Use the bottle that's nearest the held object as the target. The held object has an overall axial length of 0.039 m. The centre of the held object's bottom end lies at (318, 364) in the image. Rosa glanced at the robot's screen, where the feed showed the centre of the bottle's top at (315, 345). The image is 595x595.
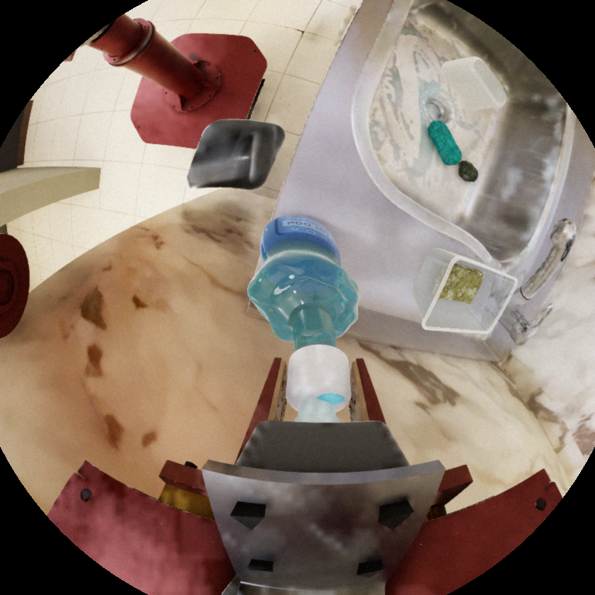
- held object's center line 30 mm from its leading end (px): (318, 416)
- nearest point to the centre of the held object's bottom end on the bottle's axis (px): (318, 364)
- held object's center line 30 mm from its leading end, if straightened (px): (326, 414)
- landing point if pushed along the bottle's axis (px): (315, 344)
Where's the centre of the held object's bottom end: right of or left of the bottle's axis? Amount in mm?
0 mm
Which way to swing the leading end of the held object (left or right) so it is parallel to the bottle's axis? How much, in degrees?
left, 7.5 deg
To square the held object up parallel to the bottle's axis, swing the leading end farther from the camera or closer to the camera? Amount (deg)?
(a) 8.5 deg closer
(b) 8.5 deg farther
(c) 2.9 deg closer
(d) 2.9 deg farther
d
